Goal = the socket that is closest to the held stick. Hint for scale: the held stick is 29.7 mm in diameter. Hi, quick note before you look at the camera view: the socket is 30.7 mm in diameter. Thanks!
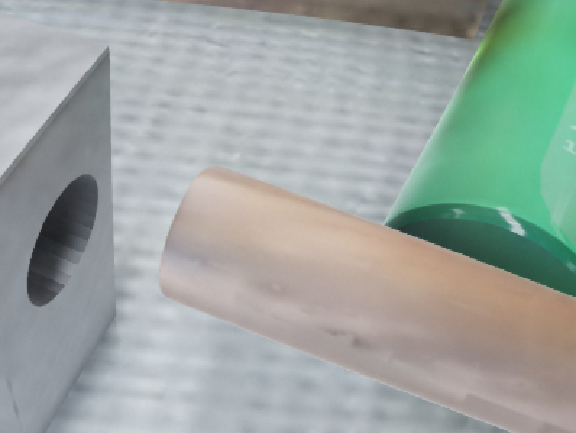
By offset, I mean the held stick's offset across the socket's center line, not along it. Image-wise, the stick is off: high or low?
High
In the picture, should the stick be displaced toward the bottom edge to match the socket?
Yes
